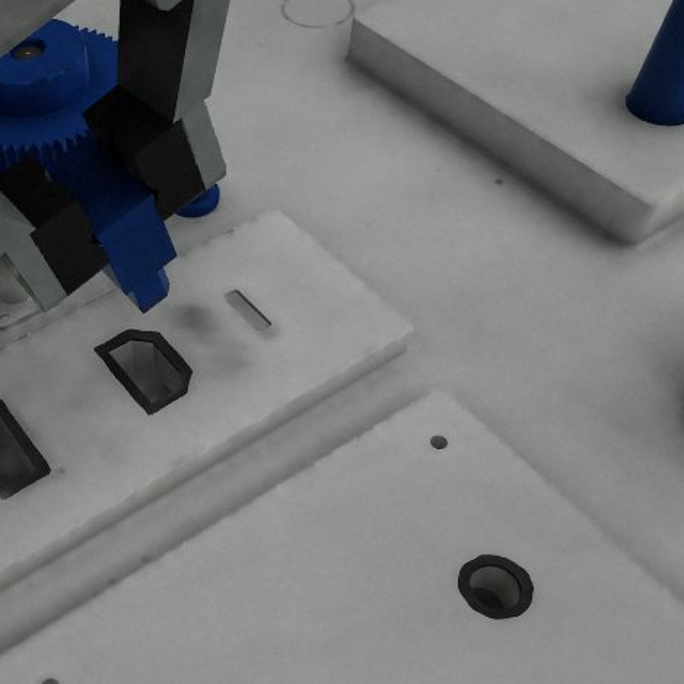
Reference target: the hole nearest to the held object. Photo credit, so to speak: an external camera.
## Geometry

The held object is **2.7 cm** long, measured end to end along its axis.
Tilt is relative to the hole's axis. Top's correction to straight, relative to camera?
6° away from the camera.
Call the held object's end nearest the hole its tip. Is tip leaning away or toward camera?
away
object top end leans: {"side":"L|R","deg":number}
{"side":"L","deg":13}
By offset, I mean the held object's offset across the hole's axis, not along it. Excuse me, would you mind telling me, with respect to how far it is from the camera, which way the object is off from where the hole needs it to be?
Too far from the camera
